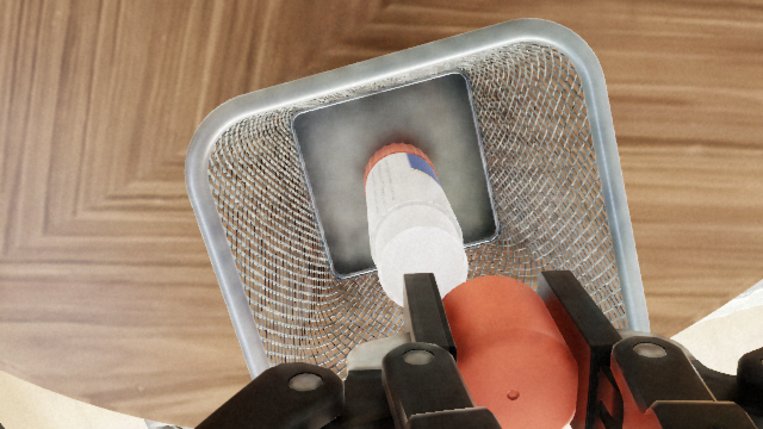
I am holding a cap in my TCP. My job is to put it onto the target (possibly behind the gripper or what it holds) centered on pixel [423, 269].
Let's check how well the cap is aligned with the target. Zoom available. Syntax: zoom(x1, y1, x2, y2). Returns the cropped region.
zoom(300, 120, 600, 420)
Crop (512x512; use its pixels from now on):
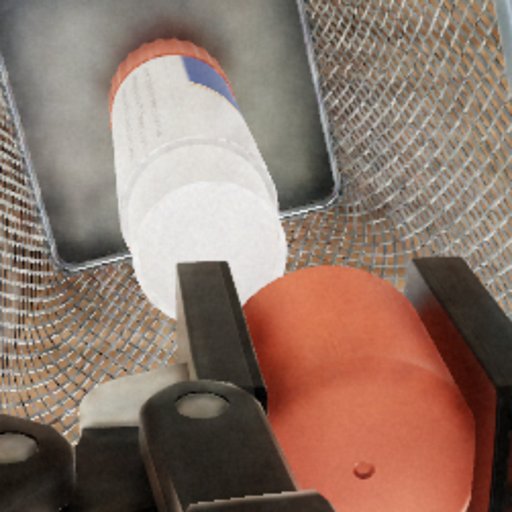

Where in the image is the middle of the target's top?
(209,254)

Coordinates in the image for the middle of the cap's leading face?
(323,361)

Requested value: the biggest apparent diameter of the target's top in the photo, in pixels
154 px

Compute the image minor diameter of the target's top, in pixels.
143 px

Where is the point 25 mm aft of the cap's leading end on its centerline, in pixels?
(362,466)

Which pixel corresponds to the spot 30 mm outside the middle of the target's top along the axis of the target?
(232,338)

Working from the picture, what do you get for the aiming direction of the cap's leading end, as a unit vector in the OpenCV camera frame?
[-0.04, -0.31, 0.95]

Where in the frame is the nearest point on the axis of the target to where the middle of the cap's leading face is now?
(232,339)

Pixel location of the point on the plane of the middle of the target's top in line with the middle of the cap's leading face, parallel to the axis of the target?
(287,273)

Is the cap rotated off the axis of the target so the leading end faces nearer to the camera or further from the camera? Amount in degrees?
Nearer, 1.3 degrees

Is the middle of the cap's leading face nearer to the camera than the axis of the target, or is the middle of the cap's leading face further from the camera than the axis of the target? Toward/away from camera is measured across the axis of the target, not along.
Further
